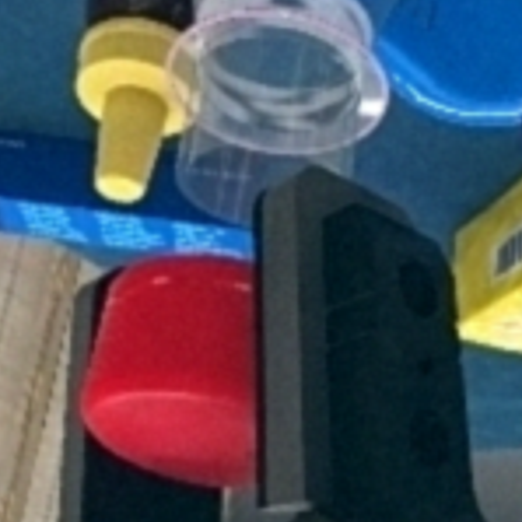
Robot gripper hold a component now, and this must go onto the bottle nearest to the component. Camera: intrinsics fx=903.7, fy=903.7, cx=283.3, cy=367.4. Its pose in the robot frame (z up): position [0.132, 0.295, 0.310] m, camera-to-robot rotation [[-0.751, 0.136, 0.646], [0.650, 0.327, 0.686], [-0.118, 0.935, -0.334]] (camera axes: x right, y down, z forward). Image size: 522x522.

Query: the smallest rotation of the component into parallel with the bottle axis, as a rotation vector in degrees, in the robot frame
[-8, 4, 0]
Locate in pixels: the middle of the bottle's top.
(262, 188)
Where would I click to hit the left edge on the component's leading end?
(109, 300)
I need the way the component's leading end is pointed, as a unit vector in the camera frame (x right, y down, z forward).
[0.16, -0.87, 0.47]
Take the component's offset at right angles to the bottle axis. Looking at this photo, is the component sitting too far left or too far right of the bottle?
It's sitting too far left.
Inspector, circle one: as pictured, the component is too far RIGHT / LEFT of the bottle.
Left
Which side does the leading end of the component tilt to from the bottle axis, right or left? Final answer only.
right
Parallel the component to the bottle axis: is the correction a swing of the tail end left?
no
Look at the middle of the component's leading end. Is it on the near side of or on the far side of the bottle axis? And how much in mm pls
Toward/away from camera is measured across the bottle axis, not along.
near side, 6.2 mm
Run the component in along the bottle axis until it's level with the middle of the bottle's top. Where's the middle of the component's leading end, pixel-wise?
(252, 162)
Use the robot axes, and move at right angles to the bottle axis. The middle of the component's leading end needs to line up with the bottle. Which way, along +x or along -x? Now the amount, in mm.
+x, 3.3 mm
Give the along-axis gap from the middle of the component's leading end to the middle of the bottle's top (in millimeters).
23.8 mm
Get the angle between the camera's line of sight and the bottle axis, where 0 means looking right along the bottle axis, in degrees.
60 deg
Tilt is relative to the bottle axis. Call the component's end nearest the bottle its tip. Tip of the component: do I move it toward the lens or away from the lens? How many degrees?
Toward the lens, 8°
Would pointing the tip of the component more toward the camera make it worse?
No
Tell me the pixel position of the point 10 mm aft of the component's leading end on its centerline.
(213, 393)
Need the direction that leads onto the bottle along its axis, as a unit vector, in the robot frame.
[0.00, 0.00, -1.00]
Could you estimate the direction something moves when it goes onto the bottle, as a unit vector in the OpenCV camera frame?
[0.12, -0.94, 0.33]
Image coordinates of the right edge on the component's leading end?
(346, 347)
